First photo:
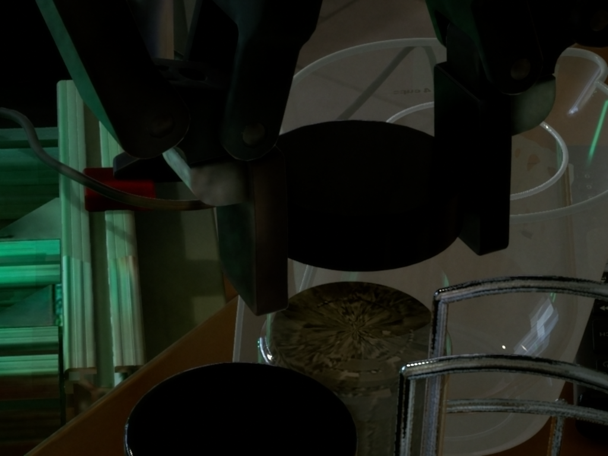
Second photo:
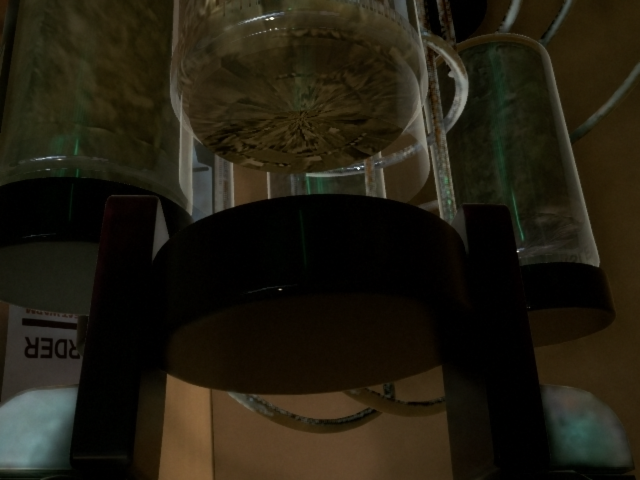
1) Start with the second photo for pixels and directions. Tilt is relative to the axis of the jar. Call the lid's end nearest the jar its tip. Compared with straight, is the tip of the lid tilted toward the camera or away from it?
The tip is tilted 4° away from the camera.

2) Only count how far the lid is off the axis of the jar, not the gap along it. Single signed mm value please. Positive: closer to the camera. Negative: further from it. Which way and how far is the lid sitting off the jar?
2

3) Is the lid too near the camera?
Yes
